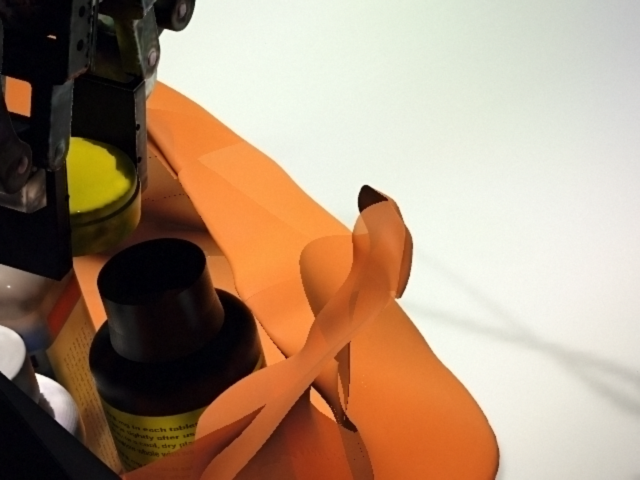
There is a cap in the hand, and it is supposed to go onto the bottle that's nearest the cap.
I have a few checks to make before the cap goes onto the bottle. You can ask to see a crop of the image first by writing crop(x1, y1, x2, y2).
crop(0, 20, 370, 390)
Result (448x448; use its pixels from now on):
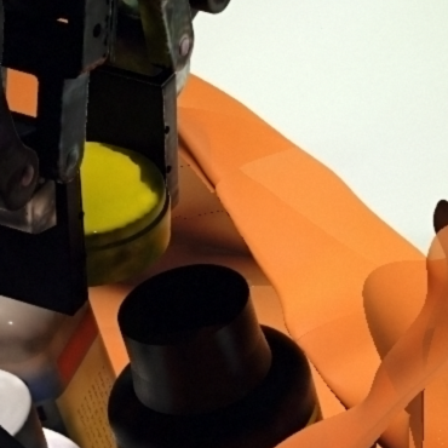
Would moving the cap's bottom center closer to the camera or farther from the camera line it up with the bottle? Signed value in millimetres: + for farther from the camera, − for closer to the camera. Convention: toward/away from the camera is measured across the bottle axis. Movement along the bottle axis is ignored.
-12.3
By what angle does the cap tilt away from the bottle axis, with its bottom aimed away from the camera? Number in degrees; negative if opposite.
3
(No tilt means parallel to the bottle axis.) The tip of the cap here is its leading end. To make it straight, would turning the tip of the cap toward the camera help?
Yes
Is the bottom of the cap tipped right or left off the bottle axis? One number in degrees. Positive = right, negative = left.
-10
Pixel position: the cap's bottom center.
[84, 237]
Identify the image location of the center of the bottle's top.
[183, 303]
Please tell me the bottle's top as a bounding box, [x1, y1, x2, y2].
[117, 263, 249, 345]
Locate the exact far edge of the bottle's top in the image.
[171, 268]
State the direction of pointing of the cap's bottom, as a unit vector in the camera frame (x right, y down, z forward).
[0.00, 0.81, 0.58]
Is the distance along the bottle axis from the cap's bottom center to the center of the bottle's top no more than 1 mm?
no
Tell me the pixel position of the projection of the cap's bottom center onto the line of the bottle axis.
[165, 242]
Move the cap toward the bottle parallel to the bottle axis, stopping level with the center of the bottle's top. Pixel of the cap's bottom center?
[103, 297]
